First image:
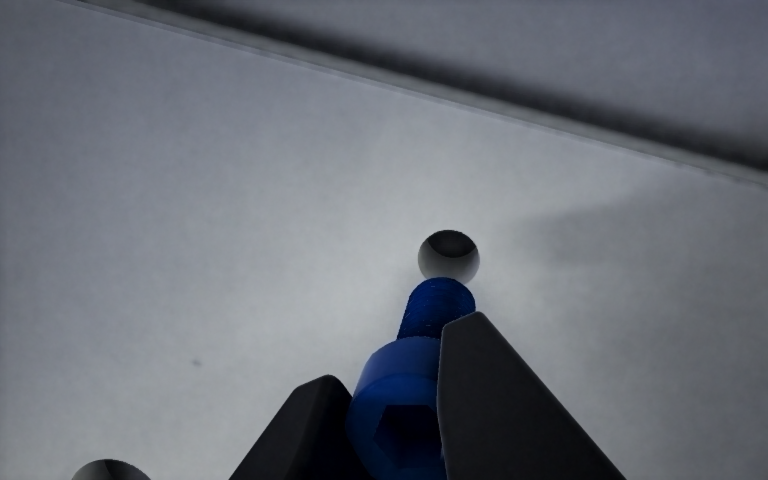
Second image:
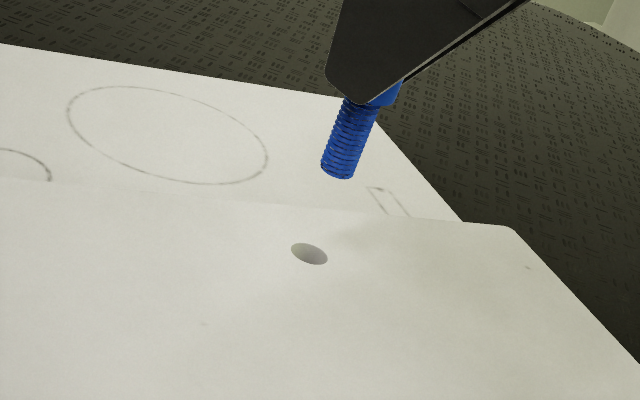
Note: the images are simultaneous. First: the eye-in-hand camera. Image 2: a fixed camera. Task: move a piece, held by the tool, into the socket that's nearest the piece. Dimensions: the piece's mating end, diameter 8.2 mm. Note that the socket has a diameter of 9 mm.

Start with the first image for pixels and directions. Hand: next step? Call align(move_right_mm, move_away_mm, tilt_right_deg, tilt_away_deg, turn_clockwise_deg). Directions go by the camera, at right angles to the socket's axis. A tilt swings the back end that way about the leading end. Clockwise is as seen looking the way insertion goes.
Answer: align(-0.1, 1.6, 2, -4, 0)
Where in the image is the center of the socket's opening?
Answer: [448, 259]
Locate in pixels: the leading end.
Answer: [442, 305]
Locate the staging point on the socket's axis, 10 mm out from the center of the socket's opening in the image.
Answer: [444, 283]
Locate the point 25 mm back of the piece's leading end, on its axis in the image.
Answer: [417, 417]
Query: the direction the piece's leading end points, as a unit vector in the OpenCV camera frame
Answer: [0.16, -0.36, 0.92]
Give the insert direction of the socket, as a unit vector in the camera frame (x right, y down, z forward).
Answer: [0.12, -0.30, 0.94]
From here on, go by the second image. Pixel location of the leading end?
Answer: [336, 169]
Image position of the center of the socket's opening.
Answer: [309, 253]
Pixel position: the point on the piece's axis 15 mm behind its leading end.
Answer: [358, 112]
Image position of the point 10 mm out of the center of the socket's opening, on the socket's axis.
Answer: [322, 217]
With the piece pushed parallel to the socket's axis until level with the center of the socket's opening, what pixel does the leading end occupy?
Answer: [306, 249]
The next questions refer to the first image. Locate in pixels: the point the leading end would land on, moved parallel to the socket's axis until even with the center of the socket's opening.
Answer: [451, 249]
